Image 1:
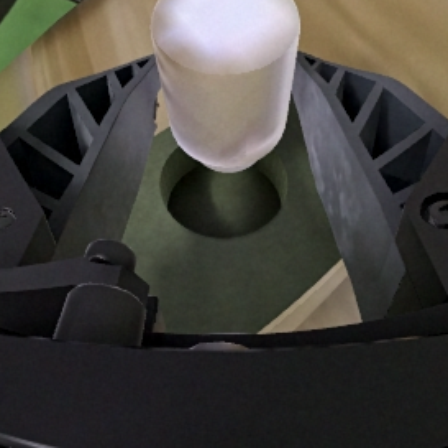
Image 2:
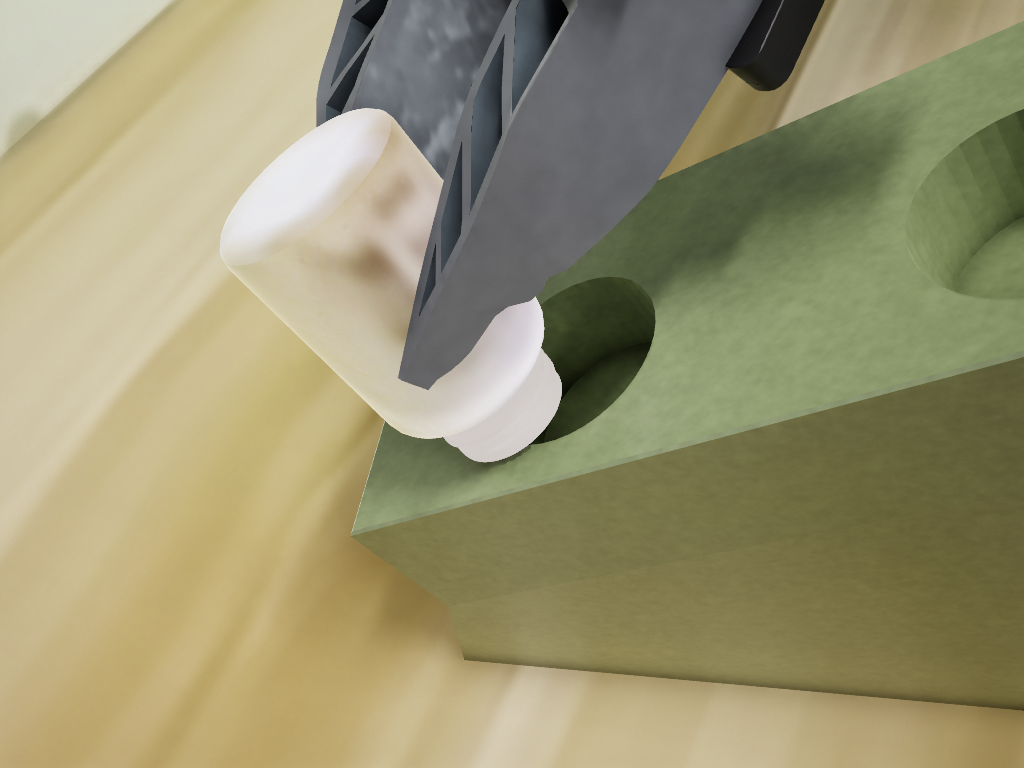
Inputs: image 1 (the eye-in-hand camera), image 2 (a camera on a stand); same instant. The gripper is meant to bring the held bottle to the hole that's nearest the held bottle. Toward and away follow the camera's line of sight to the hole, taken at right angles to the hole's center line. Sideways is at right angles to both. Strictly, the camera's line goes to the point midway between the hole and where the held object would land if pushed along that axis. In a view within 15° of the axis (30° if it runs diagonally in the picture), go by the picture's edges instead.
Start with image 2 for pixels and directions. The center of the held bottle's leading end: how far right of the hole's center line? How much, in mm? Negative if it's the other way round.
-13.8
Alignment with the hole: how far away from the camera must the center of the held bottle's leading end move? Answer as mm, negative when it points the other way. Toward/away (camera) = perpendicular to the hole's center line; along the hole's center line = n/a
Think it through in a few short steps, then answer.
Image 2: leading end at (509, 411), hole at (564, 357)
Image 1: leading end at (228, 141), hole at (223, 181)
Let g be the gap along the axis, d the offset away from image 2's camera, and s the offset to the right in image 2
s ≈ -13.8 mm
In image 2 it looks -0.2 mm out along the axis: 0.81 g + 0.59 d + 0.03 s = -0.2
In image 1 it looks 1.9 mm across the axis (right is positive): 0.98 d - 0.19 s = 1.9
Solving: g = 0.8 mm, d = -0.7 mm
Answer: 0.7
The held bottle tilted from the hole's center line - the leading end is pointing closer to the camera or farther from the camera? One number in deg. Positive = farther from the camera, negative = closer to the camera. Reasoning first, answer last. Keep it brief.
If it were straight, the held bottle would be seen about 54° from end-on
It's seen about 54° from end-on
Its tail end leans 54 - 54 = 0°
Answer: 0
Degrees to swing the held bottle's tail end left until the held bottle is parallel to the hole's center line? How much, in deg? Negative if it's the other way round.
3
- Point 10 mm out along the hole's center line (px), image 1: (223, 165)
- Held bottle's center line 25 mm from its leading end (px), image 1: (227, 96)
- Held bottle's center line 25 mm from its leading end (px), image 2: (425, 319)
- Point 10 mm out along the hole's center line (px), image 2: (532, 323)
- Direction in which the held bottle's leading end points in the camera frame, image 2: [0.54, 0.62, 0.57]
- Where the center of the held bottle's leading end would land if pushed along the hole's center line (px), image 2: (511, 414)
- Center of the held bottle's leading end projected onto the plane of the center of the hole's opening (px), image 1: (228, 142)
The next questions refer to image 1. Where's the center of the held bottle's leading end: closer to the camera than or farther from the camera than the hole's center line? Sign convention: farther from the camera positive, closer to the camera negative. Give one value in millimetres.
13.7
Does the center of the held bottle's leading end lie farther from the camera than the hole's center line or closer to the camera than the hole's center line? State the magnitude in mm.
13.7 mm farther
